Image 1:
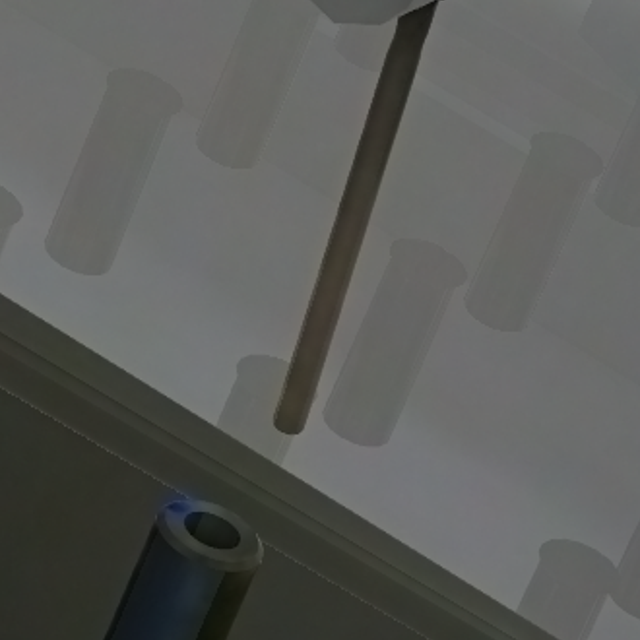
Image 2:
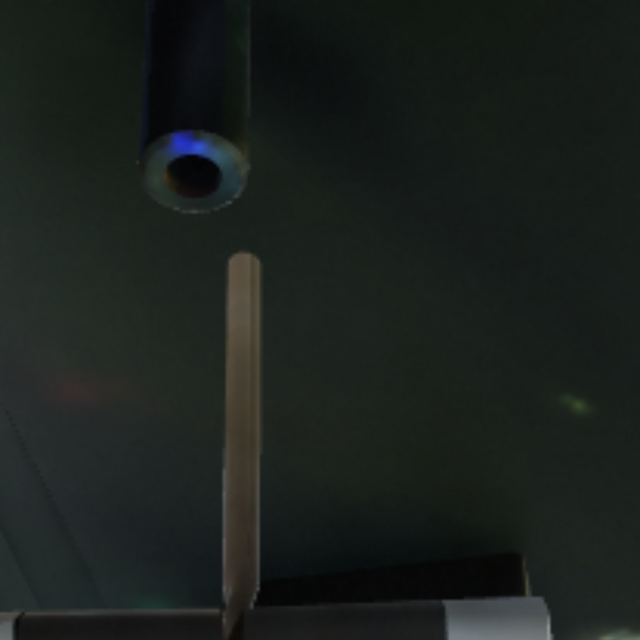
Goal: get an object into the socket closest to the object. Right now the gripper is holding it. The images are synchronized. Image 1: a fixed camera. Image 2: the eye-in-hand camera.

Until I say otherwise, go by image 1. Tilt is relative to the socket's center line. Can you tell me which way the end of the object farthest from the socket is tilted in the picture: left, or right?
Left
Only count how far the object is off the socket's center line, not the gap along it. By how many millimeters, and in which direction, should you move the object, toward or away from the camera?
2.8 mm toward the camera
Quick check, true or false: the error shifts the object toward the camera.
False
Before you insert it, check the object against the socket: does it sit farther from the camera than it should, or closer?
Farther
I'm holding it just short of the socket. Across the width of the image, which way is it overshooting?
To the right.
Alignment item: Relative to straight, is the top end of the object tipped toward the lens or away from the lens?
The top end is tipped 2.9° away from the lens.
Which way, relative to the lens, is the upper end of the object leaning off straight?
Away from the lens
